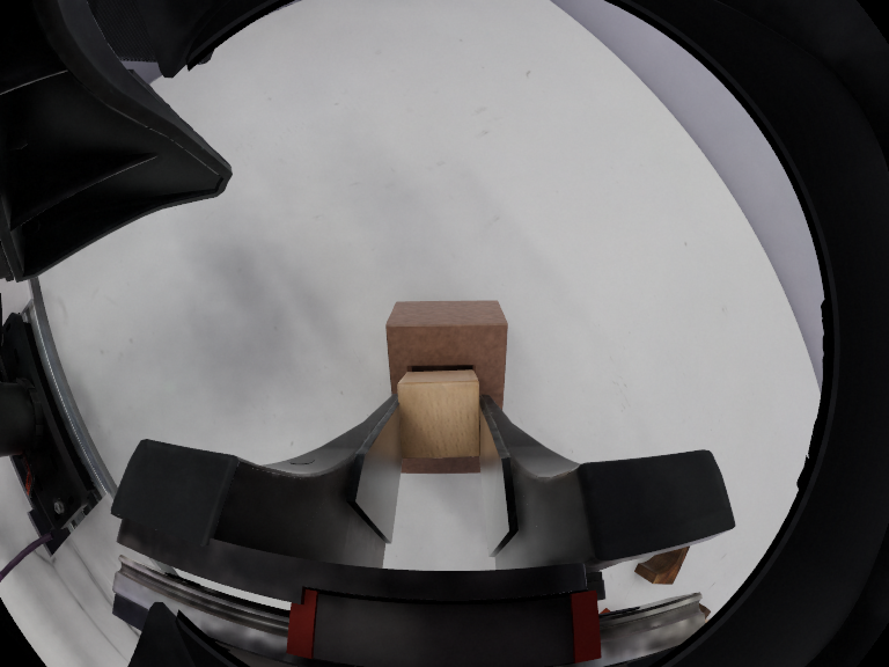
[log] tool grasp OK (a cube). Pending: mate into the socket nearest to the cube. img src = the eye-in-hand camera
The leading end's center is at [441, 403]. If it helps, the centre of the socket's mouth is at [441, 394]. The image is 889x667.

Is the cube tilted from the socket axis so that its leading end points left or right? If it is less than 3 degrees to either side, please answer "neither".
neither

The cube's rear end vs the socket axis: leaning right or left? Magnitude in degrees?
1 degree left

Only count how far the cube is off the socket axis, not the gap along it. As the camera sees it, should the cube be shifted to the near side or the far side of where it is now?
the far side

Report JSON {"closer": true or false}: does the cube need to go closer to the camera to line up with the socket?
{"closer": false}
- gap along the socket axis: 11.0 mm

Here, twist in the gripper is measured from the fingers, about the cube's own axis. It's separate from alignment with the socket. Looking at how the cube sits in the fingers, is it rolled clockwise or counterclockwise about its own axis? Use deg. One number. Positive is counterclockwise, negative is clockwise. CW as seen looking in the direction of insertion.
1
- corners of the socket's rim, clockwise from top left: [406, 365], [475, 364], [474, 420], [410, 421]
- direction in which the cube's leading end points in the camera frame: [0.02, -0.04, 1.00]
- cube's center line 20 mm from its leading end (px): [440, 414]

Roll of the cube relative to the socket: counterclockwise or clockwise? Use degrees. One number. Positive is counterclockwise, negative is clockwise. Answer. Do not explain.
1

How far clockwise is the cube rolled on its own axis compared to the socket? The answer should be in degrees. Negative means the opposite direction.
-1
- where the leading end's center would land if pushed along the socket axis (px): [441, 391]

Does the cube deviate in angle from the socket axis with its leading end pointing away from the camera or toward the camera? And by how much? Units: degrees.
20 degrees away

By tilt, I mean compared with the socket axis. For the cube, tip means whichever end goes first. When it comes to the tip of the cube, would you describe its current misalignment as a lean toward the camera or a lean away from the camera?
Away
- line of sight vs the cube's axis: 13 degrees
